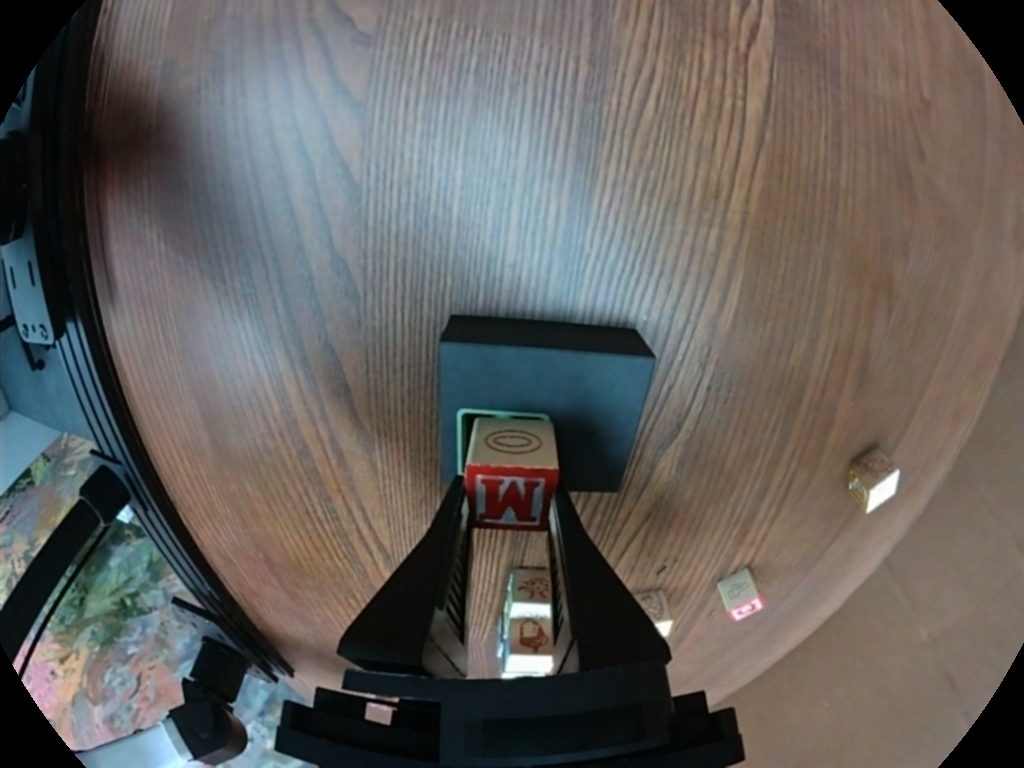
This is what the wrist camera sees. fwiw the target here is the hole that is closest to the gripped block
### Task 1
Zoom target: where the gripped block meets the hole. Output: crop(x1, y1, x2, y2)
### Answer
crop(420, 360, 620, 560)
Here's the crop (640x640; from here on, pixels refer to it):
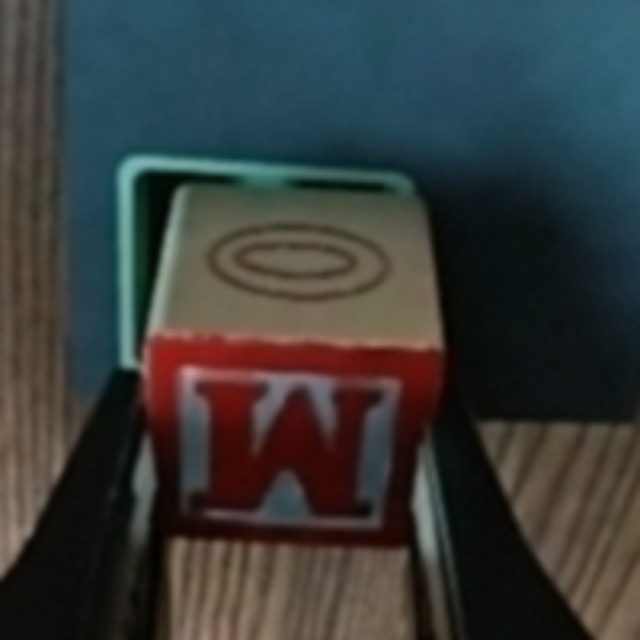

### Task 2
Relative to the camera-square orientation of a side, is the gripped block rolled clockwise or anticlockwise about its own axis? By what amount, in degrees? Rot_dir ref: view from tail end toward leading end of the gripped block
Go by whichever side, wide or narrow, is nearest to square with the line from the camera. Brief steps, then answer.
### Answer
Across its leading end, its midline runs from (176, 281) to (416, 293)
Square to the camera, that would run from (176, 282) to (416, 292)
So it's rolled about 1° clockwise
Answer: 1° clockwise

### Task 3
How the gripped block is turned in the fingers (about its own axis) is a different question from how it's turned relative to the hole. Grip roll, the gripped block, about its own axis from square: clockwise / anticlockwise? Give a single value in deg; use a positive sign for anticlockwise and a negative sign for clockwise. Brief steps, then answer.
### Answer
Across its leading end, its midline runs from (176, 281) to (416, 293)
Square in the fingers, that would run from (176, 289) to (416, 286)
So it's rolled about 4° clockwise
Answer: -4

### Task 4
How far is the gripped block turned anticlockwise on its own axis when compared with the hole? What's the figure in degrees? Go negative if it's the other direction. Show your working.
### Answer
Across its leading end, its midline runs from (176, 281) to (416, 293)
Matched to the hole, that would run from (176, 278) to (416, 296)
So it's rolled about 2° anticlockwise
Answer: 2
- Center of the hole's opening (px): (260, 282)
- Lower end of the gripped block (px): (296, 288)
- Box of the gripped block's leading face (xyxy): [175, 179, 428, 385]
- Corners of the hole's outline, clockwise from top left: (132, 166), (402, 184), (374, 382), (132, 367)
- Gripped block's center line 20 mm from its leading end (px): (291, 392)
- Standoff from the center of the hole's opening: 1.2 mm
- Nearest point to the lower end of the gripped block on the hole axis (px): (259, 287)
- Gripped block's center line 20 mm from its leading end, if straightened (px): (294, 398)
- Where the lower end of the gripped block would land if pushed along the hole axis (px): (296, 282)
